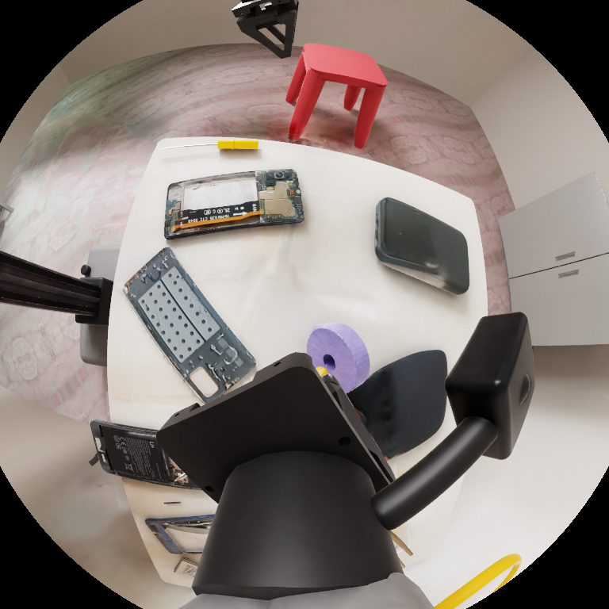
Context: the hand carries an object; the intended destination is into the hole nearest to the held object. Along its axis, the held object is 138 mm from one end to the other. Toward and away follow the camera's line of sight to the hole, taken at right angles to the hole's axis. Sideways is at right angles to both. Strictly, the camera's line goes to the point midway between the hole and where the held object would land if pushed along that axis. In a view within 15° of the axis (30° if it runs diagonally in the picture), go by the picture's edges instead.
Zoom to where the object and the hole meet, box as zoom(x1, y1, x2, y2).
zoom(290, 310, 390, 410)
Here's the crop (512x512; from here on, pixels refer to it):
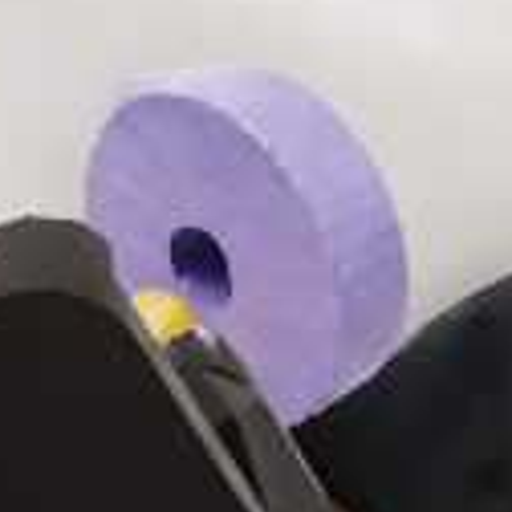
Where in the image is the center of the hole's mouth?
(199, 268)
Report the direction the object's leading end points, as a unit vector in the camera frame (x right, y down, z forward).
[0.73, -0.47, 0.50]
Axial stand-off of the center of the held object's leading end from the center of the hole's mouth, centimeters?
0.30 cm
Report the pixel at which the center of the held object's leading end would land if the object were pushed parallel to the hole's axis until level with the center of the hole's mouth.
(193, 306)
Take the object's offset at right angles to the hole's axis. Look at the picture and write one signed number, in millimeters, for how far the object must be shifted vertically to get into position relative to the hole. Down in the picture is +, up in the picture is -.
-4.8 mm
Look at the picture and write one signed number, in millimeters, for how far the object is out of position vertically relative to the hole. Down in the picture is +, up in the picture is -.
+4.8 mm
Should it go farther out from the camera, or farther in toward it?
Farther in toward the camera, 6.0 mm.
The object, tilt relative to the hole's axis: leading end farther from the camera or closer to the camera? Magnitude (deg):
closer, 10.0°
